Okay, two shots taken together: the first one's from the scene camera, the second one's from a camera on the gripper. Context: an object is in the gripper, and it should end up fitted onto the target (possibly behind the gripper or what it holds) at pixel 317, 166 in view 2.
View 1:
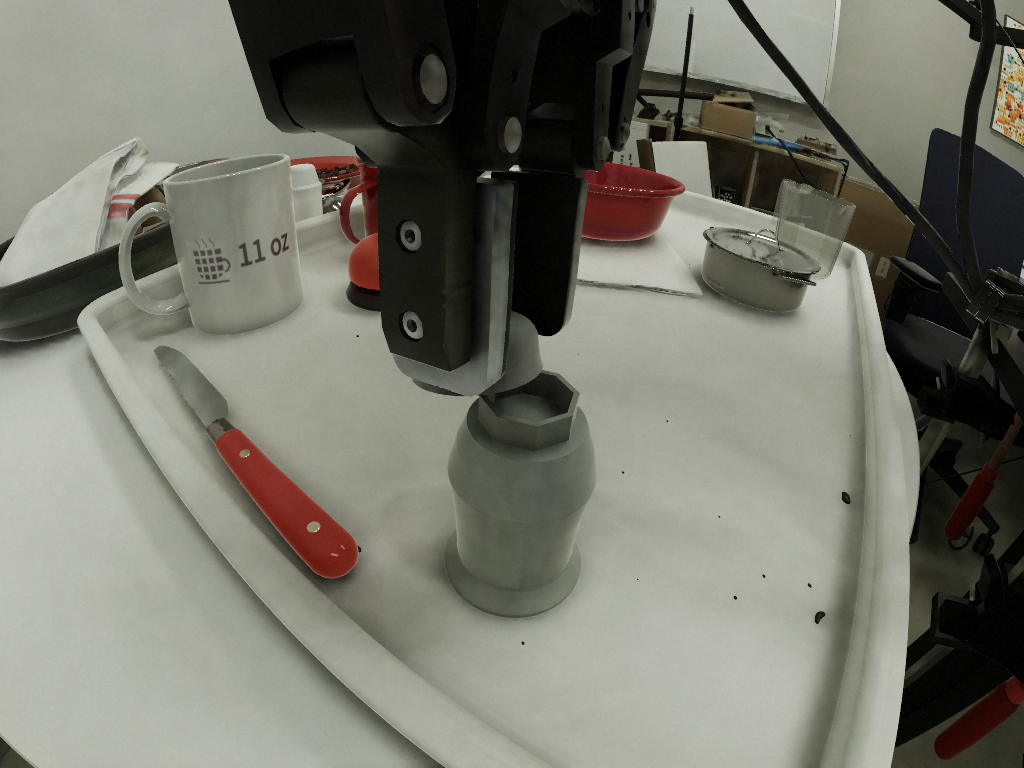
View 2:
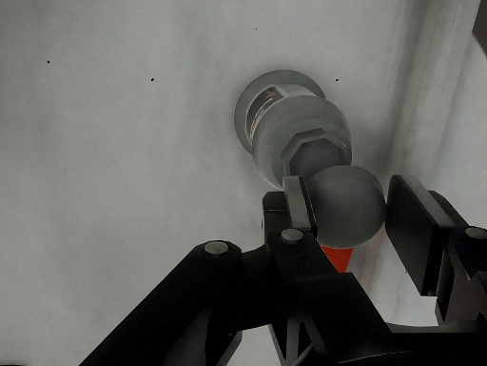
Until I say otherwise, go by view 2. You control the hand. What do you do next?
Tilt the object's tail end 5.7° right and 10.4° up in the image, pivoting on its leading end. Shift the object 6.7 mm left and 10.8 mm up in the image. Then slide it straight on.
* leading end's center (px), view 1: [476, 366]
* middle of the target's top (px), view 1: [530, 393]
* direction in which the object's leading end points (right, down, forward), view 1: [0.05, 0.91, 0.42]
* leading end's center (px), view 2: [340, 202]
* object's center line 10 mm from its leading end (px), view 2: [345, 220]
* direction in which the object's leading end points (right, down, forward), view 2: [-0.02, -0.54, 0.84]
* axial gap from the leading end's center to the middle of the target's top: 7.3 mm
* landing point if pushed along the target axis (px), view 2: [334, 194]
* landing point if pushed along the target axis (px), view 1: [476, 393]
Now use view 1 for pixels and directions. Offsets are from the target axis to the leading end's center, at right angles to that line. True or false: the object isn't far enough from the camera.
True
